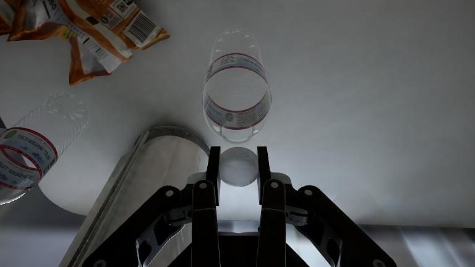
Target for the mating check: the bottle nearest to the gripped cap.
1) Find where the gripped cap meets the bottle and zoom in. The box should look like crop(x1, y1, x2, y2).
crop(180, 100, 280, 200)
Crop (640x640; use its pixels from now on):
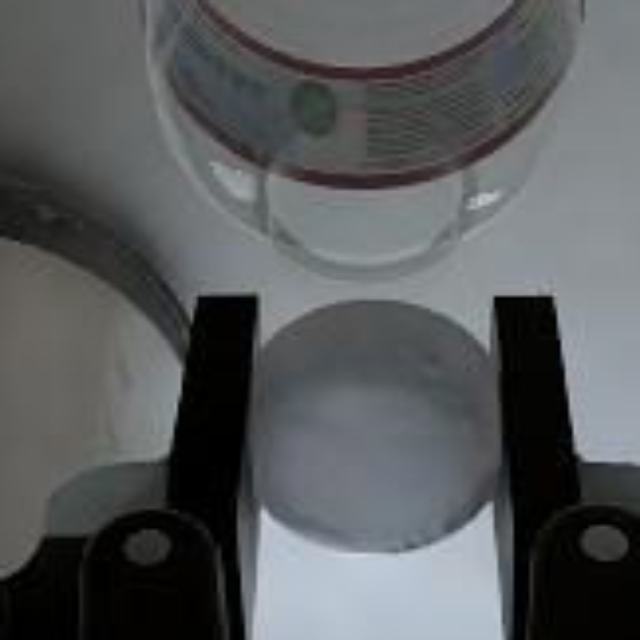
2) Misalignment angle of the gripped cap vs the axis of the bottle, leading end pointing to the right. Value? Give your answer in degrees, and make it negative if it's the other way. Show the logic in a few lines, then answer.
Leading end at (373, 398)
10 mm back along its center line: (373, 460)
If it were straight, that would be at (372, 460)
The difference has a component of 0.1 px to the right
At about 9.48 px/mm, that's 0.1 / 9.48 = 0.0 mm
Its rear end leans asin(0.0 / 10) = 0° that way
So: 0
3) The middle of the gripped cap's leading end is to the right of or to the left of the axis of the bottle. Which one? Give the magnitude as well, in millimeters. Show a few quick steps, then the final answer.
Leading end at (373, 398), bottle at (363, 240)
Gap along the axis ≈ 20.2 mm
Pushed straight on, it lands at (375, 287)
Its miss has a component of 13.4 px to the right
Scale that way ≈ 8.43 px/mm
Offset = 13.4 / 8.43 = 1.6 mm
So: 1.6 mm right
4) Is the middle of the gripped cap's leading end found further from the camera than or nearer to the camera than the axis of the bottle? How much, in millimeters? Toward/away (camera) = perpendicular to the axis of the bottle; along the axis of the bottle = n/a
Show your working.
Leading end at (373, 398), bottle at (363, 240)
Gap along the axis ≈ 20.2 mm
Pushed straight on, it lands at (375, 287)
Its miss has a component of 46.3 px further from the camera
Scale that way ≈ 6.78 px/mm
Offset = 46.3 / 6.78 = 6.8 mm
So: 6.8 mm further
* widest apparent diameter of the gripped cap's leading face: 257 px
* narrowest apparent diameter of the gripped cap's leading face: 195 px
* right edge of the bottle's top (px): (459, 242)
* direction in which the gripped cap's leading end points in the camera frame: [0.01, -0.57, 0.82]
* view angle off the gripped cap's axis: 41°
